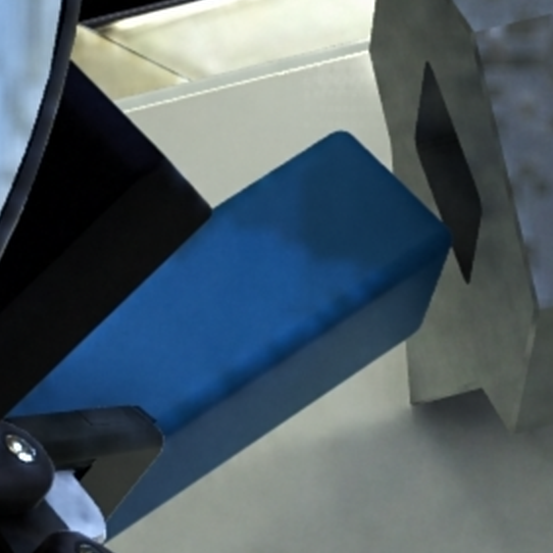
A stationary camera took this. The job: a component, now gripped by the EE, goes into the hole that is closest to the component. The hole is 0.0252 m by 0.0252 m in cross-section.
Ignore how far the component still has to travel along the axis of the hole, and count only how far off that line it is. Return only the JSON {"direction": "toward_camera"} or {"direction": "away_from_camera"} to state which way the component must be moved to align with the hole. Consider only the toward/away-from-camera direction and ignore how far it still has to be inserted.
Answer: {"direction": "away_from_camera"}
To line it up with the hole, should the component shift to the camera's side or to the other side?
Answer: the other side
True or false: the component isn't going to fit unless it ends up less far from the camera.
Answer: False
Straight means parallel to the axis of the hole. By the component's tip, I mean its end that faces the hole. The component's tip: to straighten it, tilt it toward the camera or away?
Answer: Toward, by 22.4°.
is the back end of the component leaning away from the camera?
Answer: no
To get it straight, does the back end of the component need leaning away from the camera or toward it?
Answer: Away from the camera
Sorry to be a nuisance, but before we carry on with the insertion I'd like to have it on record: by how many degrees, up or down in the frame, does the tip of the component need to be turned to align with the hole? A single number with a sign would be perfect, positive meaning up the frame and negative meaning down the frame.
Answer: -16.0°
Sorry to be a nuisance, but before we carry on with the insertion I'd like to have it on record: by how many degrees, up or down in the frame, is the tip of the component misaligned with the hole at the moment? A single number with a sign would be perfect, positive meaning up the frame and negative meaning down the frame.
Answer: +16.0°
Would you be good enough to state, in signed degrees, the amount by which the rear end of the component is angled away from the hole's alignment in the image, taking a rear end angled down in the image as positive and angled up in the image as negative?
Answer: +16.0°
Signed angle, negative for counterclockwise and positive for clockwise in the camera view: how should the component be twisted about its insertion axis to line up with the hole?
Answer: 2.9°
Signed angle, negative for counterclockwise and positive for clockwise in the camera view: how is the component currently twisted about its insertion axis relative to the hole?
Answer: -2.9°
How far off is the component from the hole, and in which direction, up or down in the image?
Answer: 5 mm down
